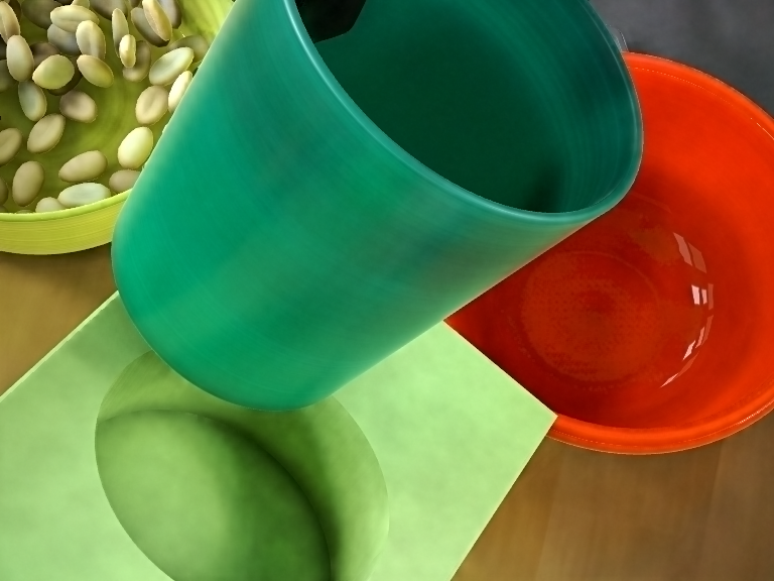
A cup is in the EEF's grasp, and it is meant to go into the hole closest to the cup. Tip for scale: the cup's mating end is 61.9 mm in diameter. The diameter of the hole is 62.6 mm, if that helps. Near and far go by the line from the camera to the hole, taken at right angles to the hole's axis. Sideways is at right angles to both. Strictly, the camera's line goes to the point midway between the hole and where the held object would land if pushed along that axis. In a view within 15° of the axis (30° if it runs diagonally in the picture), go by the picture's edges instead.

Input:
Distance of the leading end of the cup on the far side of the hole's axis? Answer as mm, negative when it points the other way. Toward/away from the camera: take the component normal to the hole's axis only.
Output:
25.6
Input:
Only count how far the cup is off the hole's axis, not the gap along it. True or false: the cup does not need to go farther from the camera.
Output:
True
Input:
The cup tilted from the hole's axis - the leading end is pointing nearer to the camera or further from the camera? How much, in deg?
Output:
0°
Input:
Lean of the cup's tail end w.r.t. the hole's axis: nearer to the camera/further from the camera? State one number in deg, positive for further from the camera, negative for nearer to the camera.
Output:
0
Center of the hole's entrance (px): (247, 472)
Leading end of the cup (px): (234, 292)
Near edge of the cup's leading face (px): (169, 373)
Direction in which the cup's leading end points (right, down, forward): [-0.54, 0.53, 0.66]
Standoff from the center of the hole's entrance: 11.9 mm
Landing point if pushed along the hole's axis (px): (210, 326)
